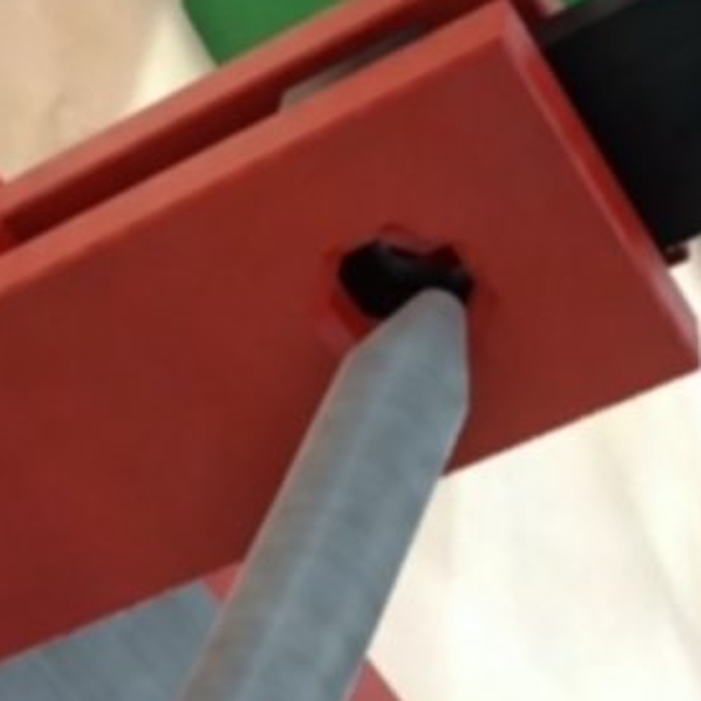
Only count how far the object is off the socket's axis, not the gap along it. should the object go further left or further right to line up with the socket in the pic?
further left
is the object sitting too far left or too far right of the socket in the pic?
too far right
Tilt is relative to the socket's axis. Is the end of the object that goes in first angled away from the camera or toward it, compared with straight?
toward
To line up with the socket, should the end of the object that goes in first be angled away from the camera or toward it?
away
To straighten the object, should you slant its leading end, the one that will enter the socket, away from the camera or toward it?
away
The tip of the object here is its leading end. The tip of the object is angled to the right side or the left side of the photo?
It is angled to the right side.
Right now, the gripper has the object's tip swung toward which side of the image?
Right
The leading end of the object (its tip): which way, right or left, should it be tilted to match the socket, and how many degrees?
Left, 13°
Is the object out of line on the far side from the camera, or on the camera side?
On the camera side, 5 mm.
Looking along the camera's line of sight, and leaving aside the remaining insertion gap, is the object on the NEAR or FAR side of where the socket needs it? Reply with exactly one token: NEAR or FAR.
NEAR
